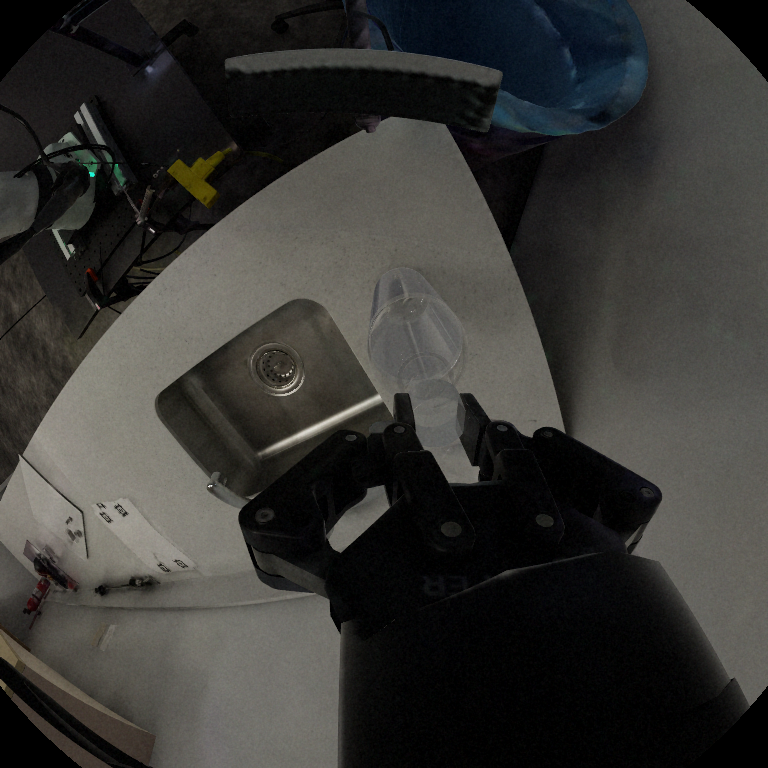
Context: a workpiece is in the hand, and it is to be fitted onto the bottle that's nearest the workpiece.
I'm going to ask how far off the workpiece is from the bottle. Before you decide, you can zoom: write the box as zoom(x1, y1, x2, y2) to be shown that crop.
zoom(340, 310, 480, 450)
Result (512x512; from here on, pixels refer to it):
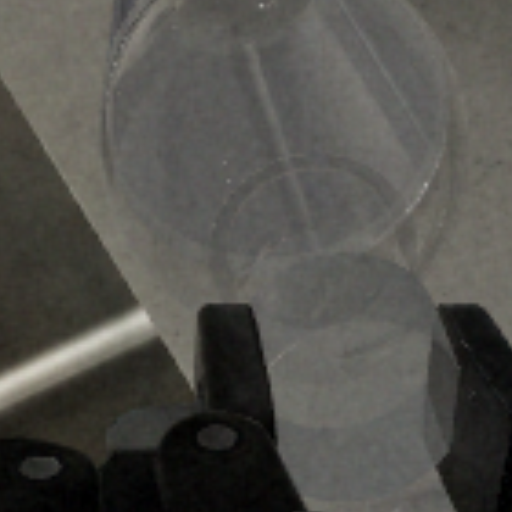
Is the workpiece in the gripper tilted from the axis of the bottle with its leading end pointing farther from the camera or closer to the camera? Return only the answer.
Closer
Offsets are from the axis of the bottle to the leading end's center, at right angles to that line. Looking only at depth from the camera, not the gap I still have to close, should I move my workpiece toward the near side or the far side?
Toward the near side.
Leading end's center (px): (338, 344)
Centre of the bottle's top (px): (314, 256)
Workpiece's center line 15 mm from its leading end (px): (353, 406)
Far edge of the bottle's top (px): (338, 345)
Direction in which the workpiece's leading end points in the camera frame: [-0.01, -0.49, 0.87]
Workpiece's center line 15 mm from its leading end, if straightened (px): (352, 400)
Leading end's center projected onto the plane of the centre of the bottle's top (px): (319, 275)
